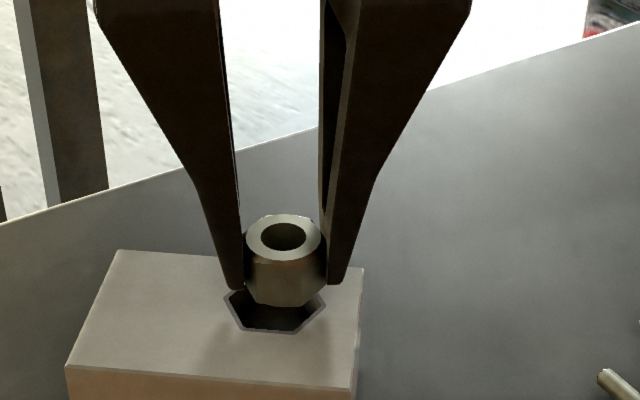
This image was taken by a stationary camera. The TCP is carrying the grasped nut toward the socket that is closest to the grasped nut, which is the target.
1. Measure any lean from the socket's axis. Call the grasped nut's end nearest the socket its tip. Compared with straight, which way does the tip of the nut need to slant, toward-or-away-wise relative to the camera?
Toward the camera

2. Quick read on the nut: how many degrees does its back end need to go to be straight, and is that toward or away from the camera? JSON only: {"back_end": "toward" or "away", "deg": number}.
{"back_end": "away", "deg": 1.6}

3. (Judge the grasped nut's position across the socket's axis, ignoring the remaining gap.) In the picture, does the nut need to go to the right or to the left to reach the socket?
It needs to go to the left.

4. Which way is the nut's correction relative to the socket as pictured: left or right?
Left

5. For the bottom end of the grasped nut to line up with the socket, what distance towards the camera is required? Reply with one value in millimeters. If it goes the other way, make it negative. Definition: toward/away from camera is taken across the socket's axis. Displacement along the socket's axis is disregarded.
+1.4
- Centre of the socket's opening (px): [274, 301]
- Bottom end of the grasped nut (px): [284, 282]
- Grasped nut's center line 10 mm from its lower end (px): [283, 248]
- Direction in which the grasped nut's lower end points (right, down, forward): [-0.01, 0.81, 0.58]
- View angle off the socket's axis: 49.9°
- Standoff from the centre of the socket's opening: 4.6 mm
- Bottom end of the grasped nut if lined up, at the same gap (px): [274, 286]
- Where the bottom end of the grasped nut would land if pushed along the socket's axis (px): [284, 298]
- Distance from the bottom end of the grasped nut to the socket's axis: 2.6 mm
